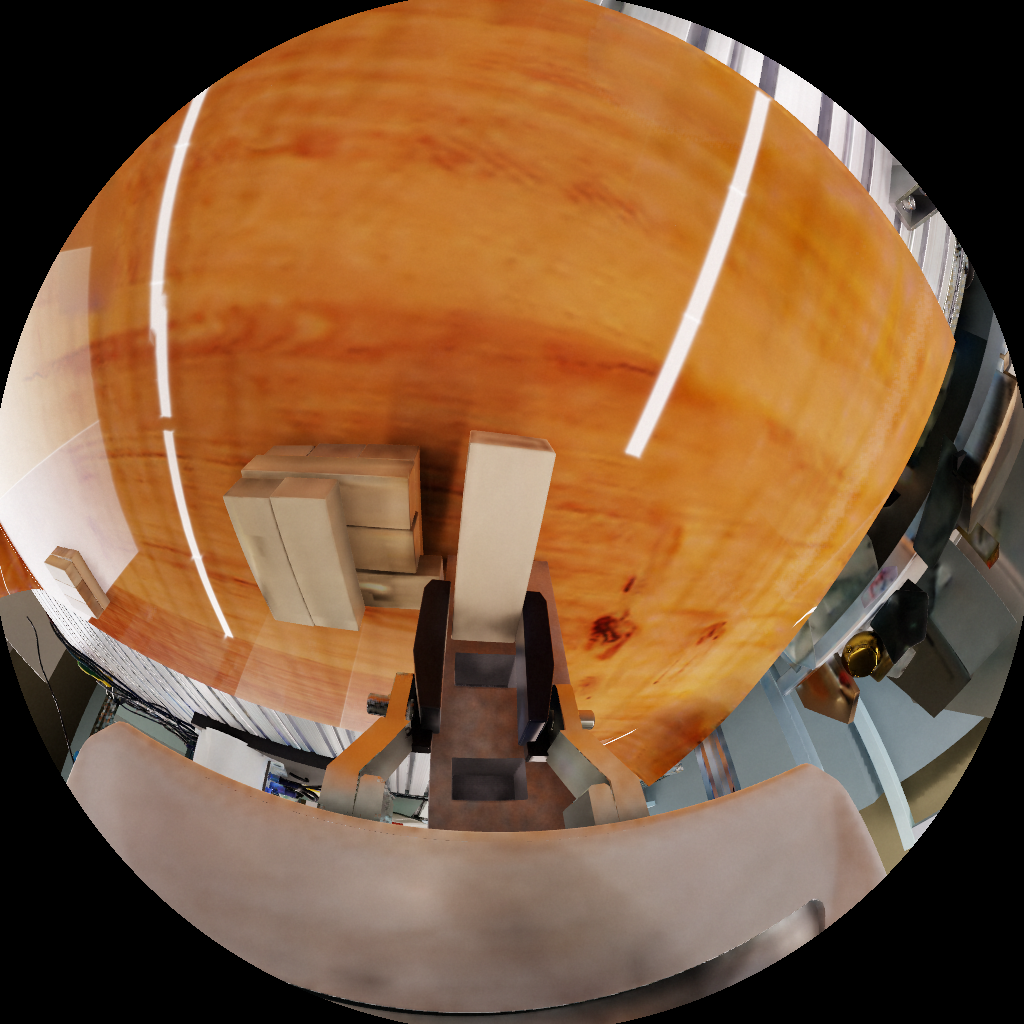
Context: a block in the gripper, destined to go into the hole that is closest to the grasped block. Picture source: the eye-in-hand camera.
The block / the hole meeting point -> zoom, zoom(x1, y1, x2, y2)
zoom(250, 350, 630, 730)
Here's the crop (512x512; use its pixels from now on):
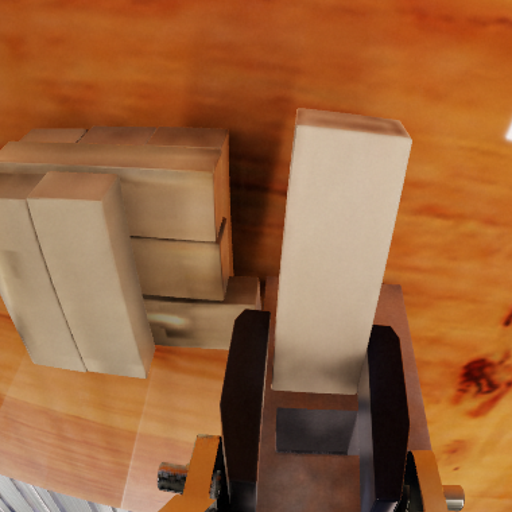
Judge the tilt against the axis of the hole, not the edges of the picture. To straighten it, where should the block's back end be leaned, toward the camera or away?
It should be leaned toward the camera.
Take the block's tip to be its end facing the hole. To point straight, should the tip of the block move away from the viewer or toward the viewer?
away
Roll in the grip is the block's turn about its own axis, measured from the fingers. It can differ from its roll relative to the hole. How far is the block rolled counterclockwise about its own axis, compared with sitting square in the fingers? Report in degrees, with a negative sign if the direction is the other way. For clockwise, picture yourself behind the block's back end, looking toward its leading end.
1
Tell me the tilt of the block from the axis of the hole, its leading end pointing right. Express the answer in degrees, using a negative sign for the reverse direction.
0
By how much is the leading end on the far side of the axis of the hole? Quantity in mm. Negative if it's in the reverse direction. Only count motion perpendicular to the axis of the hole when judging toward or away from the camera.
11
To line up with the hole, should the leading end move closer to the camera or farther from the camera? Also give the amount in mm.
closer, 11 mm
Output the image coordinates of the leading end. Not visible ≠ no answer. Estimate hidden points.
(313, 375)
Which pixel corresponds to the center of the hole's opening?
(318, 431)
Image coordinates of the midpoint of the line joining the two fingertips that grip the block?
(317, 342)
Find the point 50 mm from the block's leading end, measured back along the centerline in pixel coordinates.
(336, 224)
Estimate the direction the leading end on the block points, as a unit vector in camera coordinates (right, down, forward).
[-0.15, 0.88, 0.44]
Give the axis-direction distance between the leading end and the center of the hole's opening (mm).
14 mm
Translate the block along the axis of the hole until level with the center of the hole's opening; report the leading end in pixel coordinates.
(310, 400)
